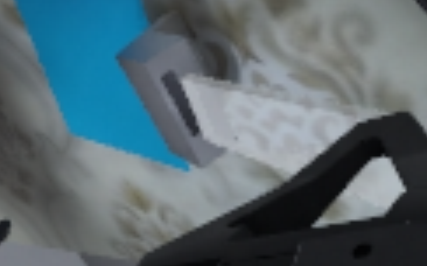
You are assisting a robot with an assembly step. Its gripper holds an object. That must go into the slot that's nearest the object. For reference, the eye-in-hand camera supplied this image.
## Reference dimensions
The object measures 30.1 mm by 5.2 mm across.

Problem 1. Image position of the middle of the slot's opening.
[183, 103]

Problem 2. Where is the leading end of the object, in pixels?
[197, 107]

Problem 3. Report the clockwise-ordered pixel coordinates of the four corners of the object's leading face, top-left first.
[179, 78], [189, 73], [214, 135], [205, 140]

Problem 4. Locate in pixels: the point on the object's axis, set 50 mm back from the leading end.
[255, 124]

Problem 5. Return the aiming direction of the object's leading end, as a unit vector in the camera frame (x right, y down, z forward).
[-0.47, -0.15, 0.87]

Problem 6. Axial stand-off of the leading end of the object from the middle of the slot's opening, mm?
Unclear at this size: roughly 0 to 24 mm. A closer look would settle it.

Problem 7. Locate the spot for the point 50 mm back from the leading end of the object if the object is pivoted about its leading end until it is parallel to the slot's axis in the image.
[256, 127]

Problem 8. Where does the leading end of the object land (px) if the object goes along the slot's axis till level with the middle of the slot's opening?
[192, 105]

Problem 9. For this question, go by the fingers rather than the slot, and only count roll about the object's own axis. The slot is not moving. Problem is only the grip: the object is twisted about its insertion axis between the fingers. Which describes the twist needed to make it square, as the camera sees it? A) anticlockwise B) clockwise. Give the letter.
A

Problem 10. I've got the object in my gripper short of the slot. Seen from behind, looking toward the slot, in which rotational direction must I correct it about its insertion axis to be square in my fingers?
Counter-clockwise

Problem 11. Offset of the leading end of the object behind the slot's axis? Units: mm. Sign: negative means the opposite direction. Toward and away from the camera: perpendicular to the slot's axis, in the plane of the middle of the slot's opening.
5

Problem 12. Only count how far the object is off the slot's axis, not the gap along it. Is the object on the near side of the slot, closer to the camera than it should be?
No

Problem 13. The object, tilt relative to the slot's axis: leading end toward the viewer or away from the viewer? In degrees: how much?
away, 0.8°

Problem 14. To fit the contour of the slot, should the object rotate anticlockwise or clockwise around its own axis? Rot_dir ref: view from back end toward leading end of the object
anticlockwise
